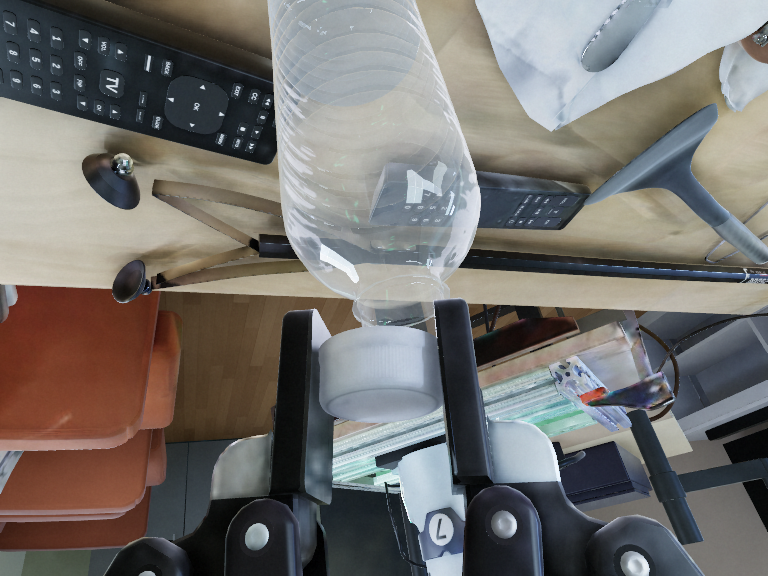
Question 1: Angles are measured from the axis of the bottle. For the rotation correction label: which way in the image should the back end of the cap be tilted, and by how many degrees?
Right, 7°
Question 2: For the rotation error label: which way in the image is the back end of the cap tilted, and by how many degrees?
Left, 7°
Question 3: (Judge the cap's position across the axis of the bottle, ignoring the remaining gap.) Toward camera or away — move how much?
17.8 mm away from the camera.
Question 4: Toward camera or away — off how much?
17.8 mm toward the camera.
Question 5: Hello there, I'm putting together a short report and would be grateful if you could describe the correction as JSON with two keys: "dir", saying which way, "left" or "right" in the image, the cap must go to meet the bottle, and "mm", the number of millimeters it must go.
{"dir": "right", "mm": 7.1}
